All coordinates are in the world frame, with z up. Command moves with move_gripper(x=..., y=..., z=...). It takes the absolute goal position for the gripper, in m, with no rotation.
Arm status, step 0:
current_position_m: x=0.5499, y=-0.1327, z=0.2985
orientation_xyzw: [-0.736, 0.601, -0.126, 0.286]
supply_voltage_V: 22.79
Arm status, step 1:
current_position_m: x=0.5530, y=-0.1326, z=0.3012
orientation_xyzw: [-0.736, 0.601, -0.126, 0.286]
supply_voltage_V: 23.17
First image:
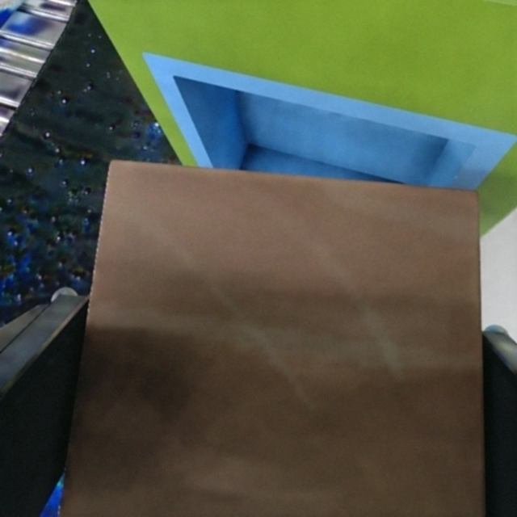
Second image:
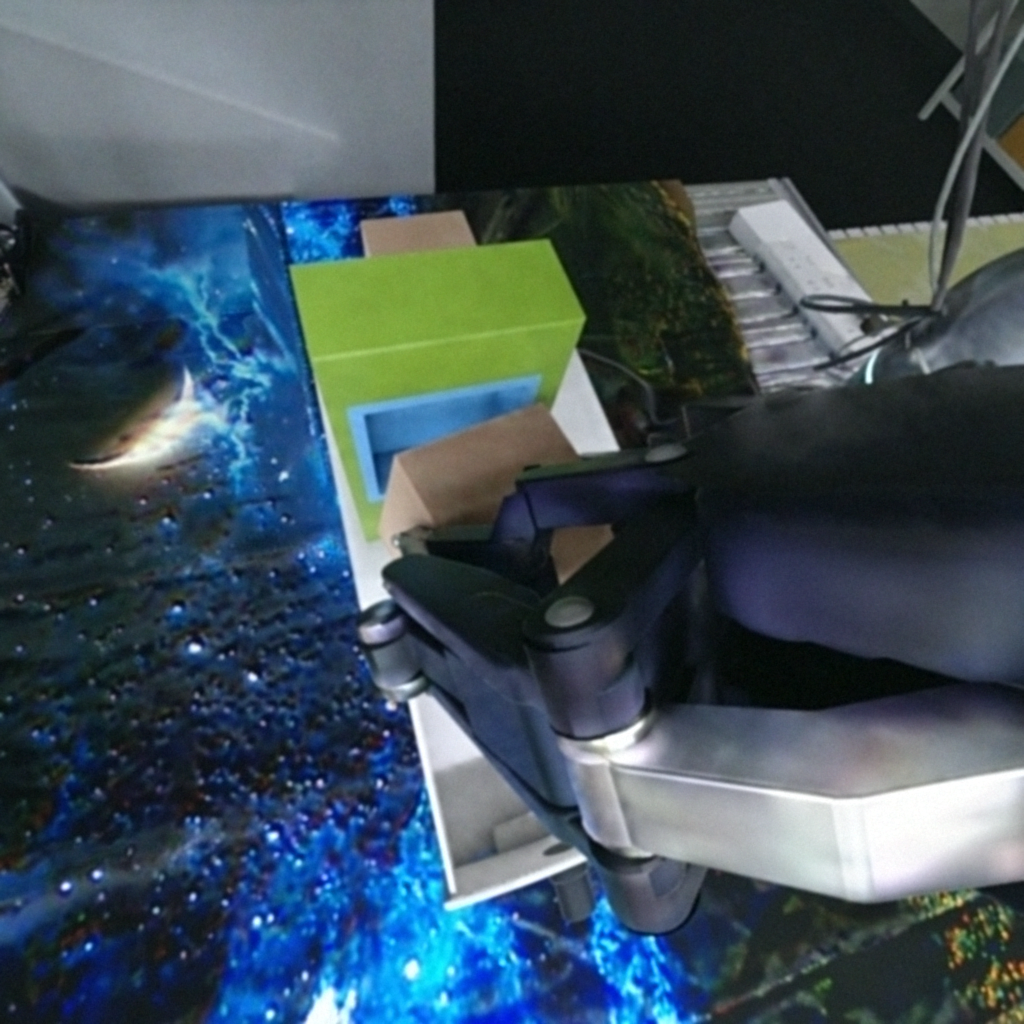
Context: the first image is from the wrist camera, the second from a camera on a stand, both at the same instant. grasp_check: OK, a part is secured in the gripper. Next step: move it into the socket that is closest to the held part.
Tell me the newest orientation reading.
[-0.736, 0.601, -0.126, 0.286]
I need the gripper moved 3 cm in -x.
move_gripper(x=0.5230, y=-0.1326, z=0.3012)
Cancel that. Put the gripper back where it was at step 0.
move_gripper(x=0.5499, y=-0.1327, z=0.2985)
